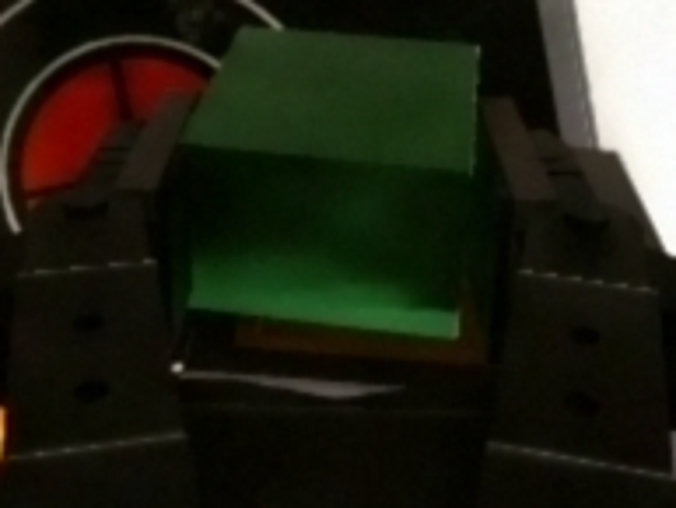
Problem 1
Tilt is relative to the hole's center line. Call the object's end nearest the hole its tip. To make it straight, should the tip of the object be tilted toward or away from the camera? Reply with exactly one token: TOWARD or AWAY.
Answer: TOWARD

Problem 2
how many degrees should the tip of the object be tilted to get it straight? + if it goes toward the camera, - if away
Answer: +2°

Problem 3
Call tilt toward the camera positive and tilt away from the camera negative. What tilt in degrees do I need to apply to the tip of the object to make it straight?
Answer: +2°

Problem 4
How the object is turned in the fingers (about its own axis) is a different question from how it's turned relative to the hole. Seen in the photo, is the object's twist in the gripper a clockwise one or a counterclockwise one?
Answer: It's a clockwise twist.

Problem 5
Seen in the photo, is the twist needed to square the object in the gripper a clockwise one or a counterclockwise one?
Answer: It's a counterclockwise twist.

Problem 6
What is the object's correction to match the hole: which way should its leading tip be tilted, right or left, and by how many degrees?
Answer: Left, 3 degrees

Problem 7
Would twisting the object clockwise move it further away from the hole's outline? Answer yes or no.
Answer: Yes

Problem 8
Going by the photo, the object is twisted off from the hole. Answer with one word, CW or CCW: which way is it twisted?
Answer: CW

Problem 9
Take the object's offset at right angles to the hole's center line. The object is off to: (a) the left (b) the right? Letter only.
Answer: a

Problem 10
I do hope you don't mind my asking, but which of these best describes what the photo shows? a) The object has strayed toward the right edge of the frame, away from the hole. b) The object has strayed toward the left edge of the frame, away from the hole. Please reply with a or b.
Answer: b

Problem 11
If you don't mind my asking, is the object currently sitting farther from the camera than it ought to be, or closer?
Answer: closer

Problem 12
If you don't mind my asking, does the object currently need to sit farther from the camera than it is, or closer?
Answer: farther

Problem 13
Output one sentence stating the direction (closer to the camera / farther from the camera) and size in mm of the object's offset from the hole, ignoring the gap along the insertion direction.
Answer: The object is 4 mm closer to the camera.
